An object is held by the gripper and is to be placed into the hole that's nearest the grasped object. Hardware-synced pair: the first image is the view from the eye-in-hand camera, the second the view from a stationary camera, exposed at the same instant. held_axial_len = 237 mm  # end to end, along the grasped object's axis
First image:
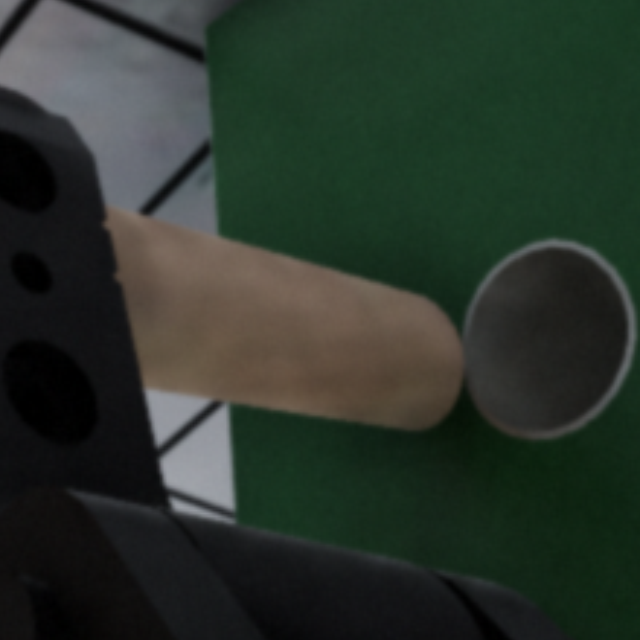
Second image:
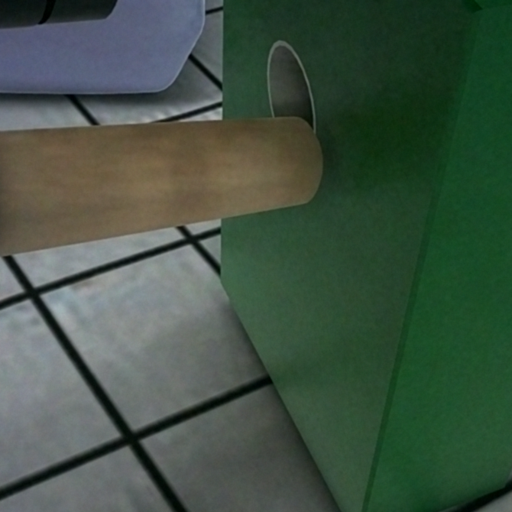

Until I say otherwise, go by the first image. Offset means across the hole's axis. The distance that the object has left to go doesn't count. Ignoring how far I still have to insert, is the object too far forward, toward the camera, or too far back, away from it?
It's too far back.
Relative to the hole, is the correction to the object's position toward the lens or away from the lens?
Toward the lens
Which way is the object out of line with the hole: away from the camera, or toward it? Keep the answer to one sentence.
It is out of line away from the camera.
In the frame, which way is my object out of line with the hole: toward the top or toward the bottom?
bottom
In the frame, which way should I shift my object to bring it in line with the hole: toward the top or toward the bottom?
top
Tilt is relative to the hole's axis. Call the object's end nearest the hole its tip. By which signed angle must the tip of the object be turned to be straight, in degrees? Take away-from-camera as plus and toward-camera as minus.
-5°
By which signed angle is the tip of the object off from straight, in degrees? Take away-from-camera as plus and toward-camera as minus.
+5°
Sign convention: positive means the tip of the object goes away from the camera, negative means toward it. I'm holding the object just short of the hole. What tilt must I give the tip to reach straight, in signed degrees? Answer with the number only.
-5
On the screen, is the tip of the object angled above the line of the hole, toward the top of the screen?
Yes
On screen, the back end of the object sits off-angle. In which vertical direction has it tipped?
Down
